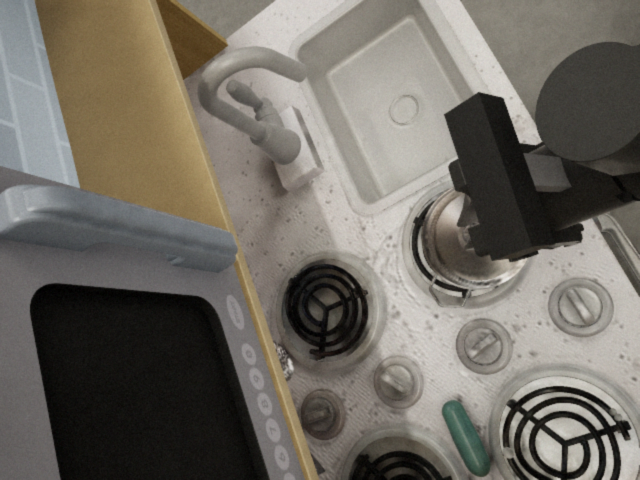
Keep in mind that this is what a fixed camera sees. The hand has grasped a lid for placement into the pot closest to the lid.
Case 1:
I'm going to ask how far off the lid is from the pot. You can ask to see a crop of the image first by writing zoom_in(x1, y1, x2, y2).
zoom_in(370, 110, 610, 350)
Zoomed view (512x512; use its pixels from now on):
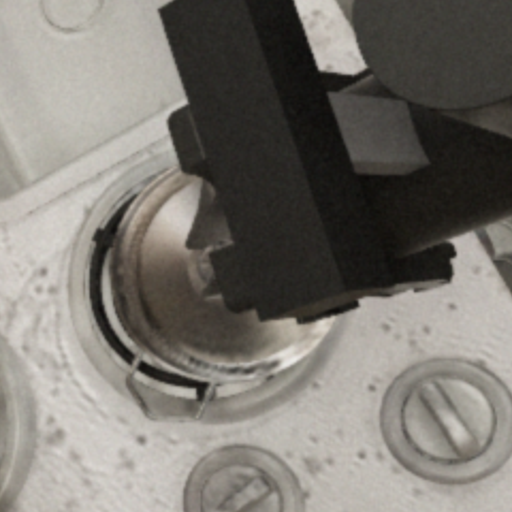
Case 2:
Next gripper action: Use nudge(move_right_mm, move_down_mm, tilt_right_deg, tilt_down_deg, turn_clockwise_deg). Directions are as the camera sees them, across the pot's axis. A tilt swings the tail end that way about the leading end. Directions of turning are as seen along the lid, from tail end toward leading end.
nudge(-3.8, -2.7, 4, -4, 0)
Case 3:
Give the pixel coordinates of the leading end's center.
(230, 268)
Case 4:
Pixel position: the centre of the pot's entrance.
(224, 265)
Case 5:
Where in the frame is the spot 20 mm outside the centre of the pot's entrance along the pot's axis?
(214, 257)
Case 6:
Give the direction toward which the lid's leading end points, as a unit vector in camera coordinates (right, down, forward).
[0.51, 0.08, 0.86]
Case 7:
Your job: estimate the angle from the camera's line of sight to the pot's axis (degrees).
14.7
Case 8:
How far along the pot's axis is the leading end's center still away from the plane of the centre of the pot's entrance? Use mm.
Hard to tell from nearly end-on: about 0 to 51 mm. A look from the side would help.
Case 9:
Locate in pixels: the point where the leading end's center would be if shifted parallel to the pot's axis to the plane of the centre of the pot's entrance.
(233, 270)
